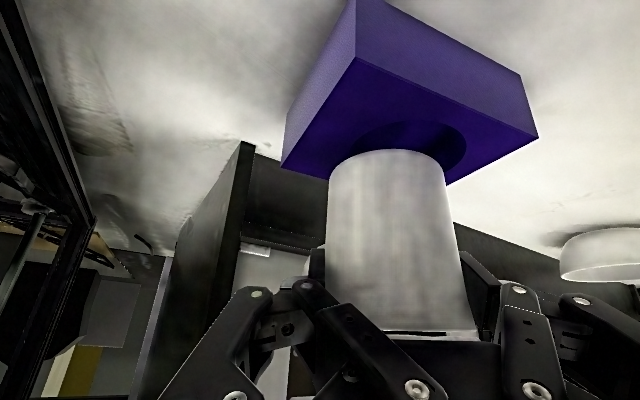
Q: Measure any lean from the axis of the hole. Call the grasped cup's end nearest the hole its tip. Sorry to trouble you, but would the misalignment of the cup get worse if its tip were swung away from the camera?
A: No
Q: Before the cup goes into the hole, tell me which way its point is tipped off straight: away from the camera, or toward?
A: Toward
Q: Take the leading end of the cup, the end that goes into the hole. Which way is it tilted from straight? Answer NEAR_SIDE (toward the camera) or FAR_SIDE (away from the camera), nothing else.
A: NEAR_SIDE
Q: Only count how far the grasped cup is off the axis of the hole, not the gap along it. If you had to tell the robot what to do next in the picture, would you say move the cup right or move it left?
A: I'd say move it right.
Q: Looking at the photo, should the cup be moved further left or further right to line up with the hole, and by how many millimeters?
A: Further right, 12 mm
